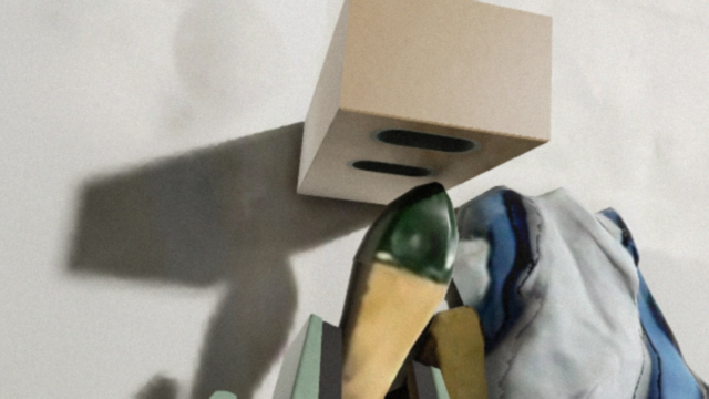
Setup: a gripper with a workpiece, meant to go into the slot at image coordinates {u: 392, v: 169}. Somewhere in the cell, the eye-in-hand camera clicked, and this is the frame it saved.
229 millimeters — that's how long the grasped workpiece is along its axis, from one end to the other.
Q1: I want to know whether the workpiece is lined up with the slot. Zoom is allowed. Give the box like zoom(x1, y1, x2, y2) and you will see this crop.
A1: zoom(260, 49, 610, 399)
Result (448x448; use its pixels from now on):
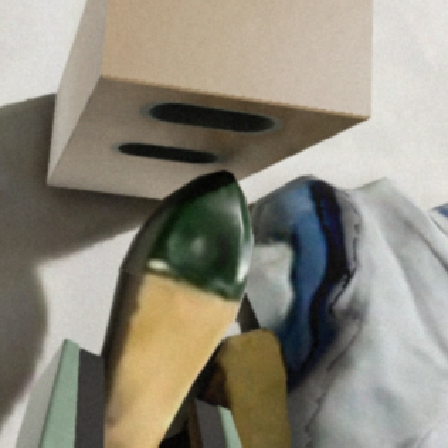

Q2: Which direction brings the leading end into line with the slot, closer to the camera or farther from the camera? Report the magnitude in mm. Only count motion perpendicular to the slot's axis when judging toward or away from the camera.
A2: closer, 9.3 mm

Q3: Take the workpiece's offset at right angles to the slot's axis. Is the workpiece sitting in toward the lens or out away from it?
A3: out

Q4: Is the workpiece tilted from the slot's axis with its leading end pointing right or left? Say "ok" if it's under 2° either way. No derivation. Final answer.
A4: right

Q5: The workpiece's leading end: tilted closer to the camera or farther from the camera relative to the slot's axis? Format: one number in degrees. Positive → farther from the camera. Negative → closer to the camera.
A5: 5.2

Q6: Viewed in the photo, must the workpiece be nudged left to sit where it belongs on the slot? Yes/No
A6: Yes

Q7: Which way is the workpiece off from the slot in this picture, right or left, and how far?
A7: Right, 18.0 mm
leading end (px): [227, 173]
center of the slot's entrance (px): [168, 153]
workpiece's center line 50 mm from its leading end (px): [163, 324]
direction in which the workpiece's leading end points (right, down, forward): [0.41, -0.89, 0.22]
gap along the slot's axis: 2.6 mm
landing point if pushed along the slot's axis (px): [228, 165]
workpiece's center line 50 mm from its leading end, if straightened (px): [217, 339]
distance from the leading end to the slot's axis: 20.2 mm
